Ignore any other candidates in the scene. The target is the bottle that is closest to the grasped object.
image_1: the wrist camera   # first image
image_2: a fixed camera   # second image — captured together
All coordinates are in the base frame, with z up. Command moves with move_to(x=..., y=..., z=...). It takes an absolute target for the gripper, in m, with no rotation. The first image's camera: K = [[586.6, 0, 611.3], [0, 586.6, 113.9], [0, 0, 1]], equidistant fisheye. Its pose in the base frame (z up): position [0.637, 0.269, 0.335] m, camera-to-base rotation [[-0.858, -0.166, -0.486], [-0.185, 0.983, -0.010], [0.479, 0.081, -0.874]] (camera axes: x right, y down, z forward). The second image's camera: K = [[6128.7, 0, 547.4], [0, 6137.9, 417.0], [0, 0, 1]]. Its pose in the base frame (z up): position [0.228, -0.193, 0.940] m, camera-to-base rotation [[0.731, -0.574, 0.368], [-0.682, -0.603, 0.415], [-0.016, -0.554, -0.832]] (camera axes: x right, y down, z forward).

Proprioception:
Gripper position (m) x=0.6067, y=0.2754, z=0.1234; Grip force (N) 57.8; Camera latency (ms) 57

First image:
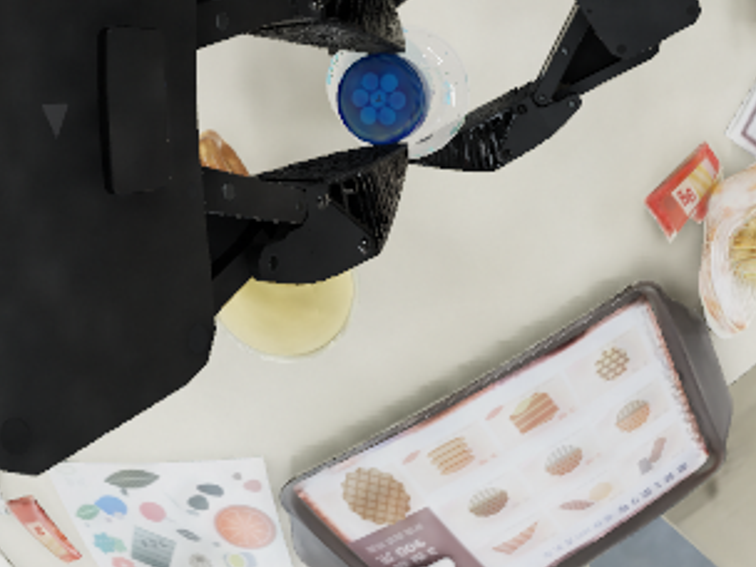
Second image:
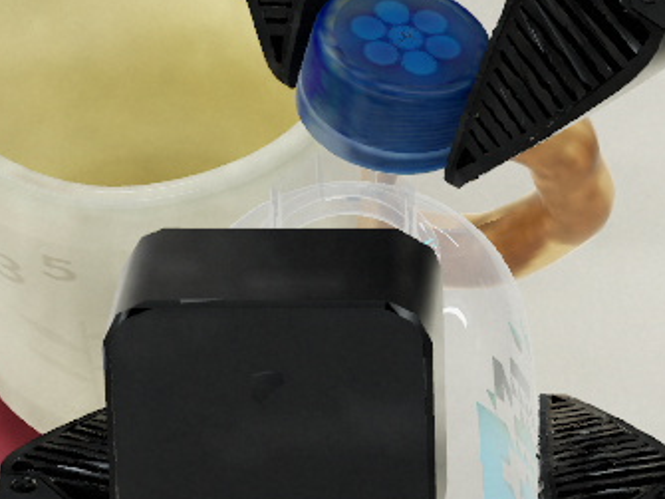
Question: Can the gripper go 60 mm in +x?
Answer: move_to(x=0.6667, y=0.2754, z=0.1234)
